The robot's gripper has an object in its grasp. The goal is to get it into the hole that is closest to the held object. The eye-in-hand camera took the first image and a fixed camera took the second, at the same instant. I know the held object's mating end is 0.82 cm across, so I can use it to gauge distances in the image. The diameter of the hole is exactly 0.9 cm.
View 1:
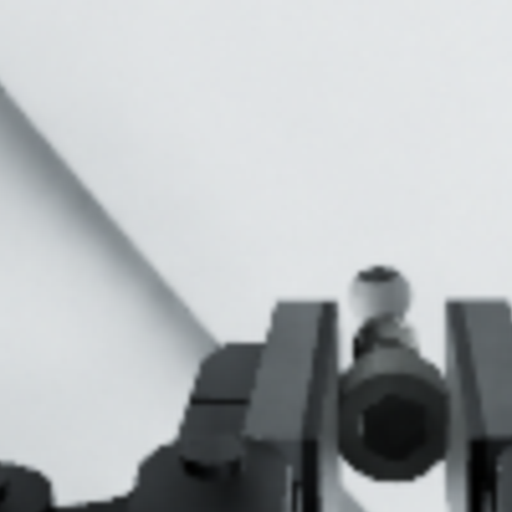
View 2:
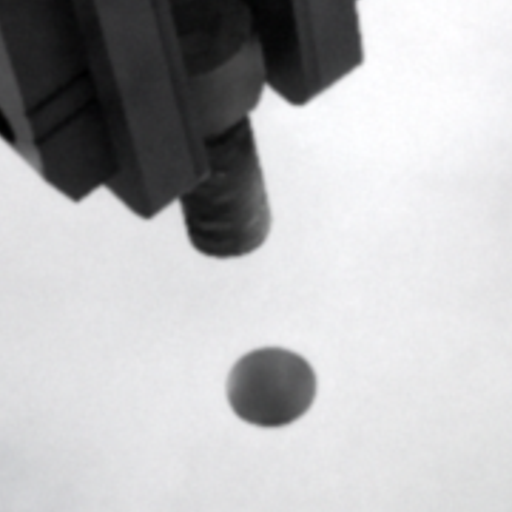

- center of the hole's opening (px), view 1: (378, 296)
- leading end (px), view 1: (385, 345)
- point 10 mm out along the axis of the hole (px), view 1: (381, 329)
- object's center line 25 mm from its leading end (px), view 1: (393, 418)
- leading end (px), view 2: (230, 228)
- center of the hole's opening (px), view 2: (270, 386)
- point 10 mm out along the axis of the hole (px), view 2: (266, 334)
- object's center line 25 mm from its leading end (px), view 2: (188, 51)
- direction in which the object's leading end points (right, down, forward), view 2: [0.13, 0.65, 0.75]
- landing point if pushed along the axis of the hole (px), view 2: (242, 355)
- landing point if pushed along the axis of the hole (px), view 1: (380, 266)
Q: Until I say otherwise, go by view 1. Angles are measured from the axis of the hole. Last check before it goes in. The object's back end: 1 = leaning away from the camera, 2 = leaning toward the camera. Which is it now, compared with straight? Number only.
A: 2
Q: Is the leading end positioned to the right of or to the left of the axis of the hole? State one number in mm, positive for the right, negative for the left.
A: 0
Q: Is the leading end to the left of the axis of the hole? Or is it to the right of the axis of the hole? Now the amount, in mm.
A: 0 mm
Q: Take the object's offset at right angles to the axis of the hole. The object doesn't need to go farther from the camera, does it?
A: Yes, it does.
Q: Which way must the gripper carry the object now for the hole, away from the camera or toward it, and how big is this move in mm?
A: Away from the camera, 5 mm.
